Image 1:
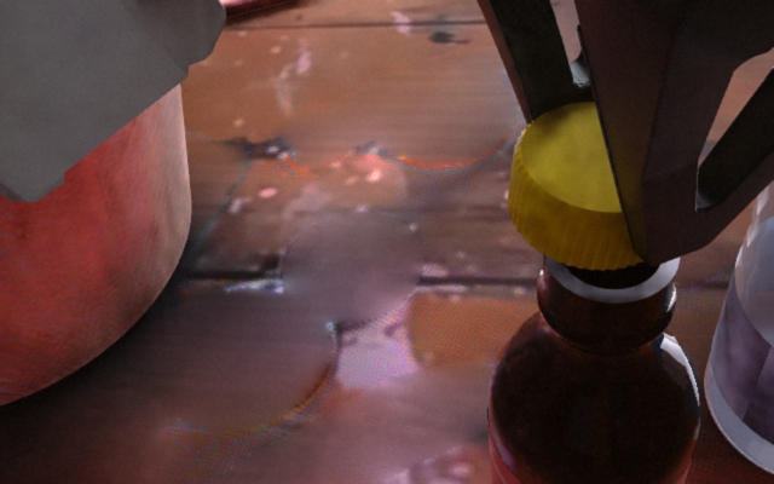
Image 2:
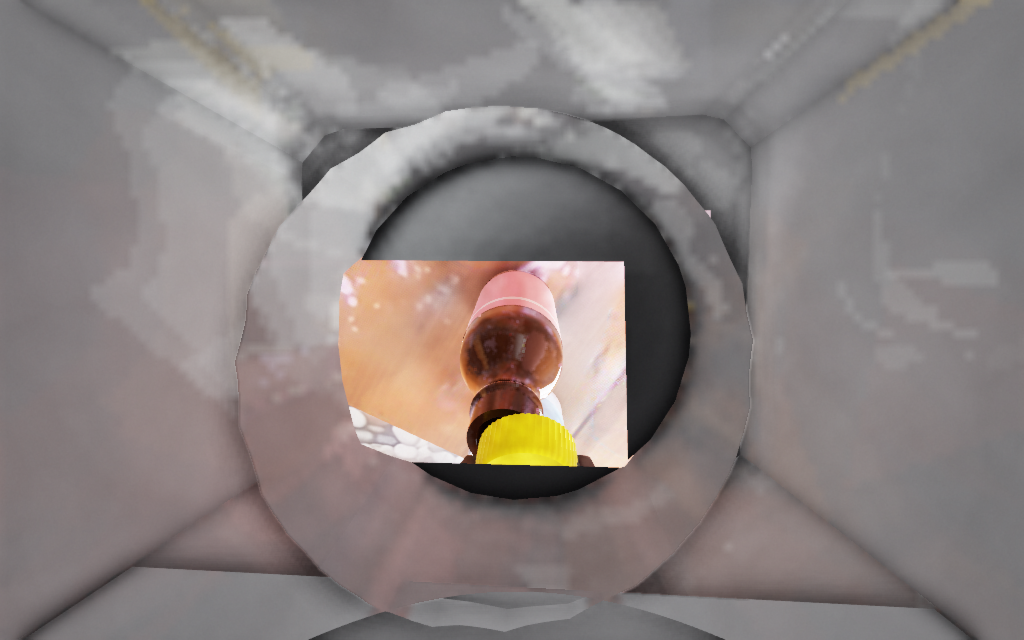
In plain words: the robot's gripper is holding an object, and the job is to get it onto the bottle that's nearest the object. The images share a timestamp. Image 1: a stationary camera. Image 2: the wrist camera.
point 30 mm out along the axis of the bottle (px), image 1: (624, 132)
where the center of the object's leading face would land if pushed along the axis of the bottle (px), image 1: (588, 222)
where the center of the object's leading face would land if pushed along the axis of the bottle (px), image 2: (527, 440)
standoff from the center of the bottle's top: 4.4 mm
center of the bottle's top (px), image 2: (504, 440)
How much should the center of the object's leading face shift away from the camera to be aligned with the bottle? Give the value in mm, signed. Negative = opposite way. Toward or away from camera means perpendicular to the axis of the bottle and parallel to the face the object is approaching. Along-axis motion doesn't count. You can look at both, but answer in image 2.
+0.4
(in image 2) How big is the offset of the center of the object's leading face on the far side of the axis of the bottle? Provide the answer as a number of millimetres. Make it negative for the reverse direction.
-0.4
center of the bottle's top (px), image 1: (610, 249)
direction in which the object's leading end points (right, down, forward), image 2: [0.06, -0.47, 0.88]
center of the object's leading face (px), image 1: (589, 207)
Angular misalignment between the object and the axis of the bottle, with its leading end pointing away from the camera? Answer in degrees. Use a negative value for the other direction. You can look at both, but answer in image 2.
-6
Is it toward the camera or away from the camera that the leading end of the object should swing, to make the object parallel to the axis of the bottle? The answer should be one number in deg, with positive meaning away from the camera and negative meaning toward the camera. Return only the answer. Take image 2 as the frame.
+6
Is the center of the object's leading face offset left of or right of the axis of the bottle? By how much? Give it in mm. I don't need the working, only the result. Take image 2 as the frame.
right, 7.6 mm
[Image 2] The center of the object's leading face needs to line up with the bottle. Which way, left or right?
left
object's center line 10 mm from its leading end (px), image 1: (598, 169)
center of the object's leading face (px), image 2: (527, 449)
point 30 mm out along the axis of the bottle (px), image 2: (496, 521)
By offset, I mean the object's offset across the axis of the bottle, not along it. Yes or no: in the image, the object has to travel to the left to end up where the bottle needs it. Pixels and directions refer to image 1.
No
